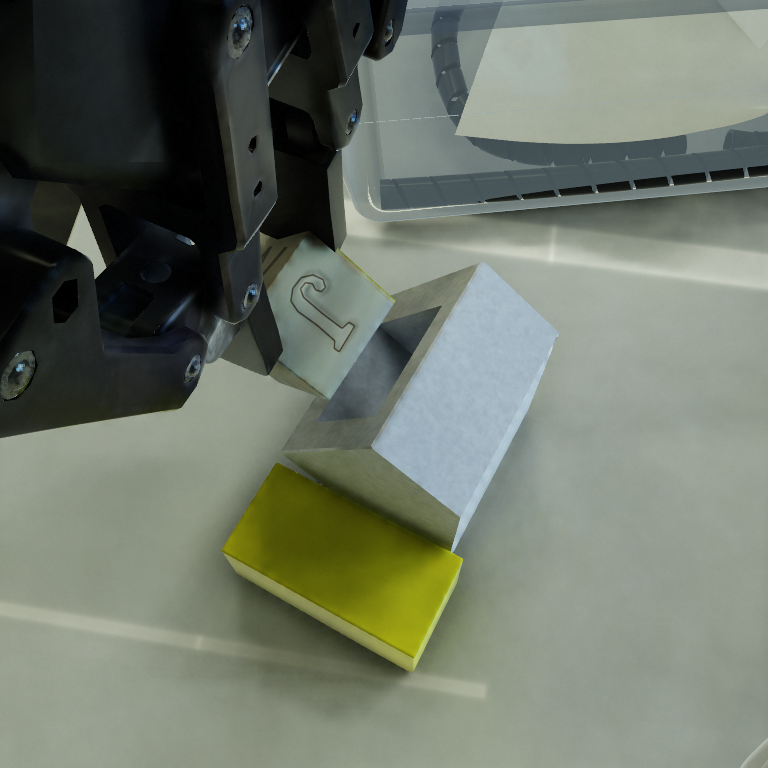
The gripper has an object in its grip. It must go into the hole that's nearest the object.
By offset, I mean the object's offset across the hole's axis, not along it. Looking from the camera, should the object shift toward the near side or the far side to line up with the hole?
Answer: Far side
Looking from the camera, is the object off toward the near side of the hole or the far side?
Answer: Near side
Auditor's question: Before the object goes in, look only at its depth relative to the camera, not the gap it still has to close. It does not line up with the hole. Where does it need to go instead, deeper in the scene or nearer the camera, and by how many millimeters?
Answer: Deeper in the scene, 1.9 mm
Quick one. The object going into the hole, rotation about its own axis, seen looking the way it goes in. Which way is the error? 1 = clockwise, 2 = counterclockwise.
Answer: 1
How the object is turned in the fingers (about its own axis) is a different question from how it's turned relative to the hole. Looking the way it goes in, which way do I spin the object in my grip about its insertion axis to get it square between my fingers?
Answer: Counterclockwise
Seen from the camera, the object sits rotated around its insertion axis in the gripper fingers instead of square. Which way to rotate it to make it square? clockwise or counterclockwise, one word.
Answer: counterclockwise
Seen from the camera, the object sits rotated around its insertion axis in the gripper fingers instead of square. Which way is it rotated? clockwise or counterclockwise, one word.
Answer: clockwise
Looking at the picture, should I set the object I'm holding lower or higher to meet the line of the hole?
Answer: higher
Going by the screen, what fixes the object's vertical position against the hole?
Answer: Bring it higher
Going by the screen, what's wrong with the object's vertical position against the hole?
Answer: It's low
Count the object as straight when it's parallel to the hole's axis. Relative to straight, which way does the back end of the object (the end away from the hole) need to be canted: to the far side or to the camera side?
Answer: Far side
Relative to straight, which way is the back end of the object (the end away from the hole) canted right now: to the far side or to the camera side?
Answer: Camera side
